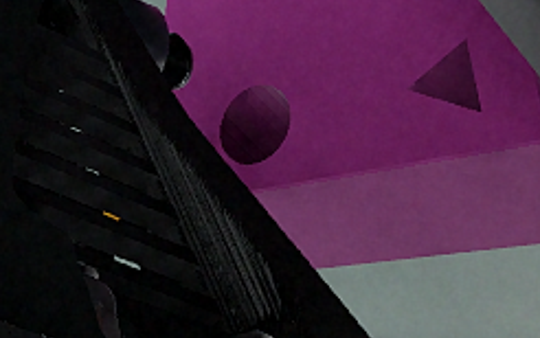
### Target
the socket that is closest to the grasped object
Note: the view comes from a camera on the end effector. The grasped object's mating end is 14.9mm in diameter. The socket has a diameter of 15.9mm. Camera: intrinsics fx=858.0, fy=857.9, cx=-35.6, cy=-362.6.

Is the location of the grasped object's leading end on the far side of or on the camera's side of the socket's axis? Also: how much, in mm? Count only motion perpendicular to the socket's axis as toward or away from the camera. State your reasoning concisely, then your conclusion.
Leading end at (178, 65), socket at (254, 123)
Gap along the axis ≈ 28.4 mm
Pushed straight in, it lands at (276, 162)
Its miss has a component of 41.8 px towards the camera
Scale that way ≈ 4.41 px/mm
Offset = 41.8 / 4.41 = 9.5 mm
Answer: Camera's side, 9.5 mm

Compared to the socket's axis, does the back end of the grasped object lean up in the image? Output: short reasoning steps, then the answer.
Leading end at (178, 65)
10 mm back along its center line: (133, 46)
If it were straight, that would be at (142, 30)
The difference has a component of 17.6 px down in the image
At about 5.87 px/mm, that's 17.6 / 5.87 = 3.0 mm
Its back end leans asin(3.0 / 10) = 17° that way, so its leading end points up in the image
Answer: No
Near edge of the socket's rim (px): (279, 147)
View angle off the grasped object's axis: 52°
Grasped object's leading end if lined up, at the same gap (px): (161, 31)
